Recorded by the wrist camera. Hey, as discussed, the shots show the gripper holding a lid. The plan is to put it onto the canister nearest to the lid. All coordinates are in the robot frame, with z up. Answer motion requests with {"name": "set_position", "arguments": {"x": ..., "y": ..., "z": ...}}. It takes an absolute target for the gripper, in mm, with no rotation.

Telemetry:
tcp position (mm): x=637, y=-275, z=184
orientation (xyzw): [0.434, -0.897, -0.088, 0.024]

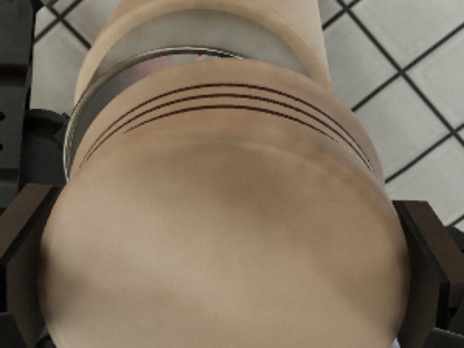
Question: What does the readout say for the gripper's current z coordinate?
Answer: 184

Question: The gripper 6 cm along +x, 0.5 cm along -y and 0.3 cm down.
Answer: {"name": "set_position", "arguments": {"x": 697, "y": -280, "z": 181}}
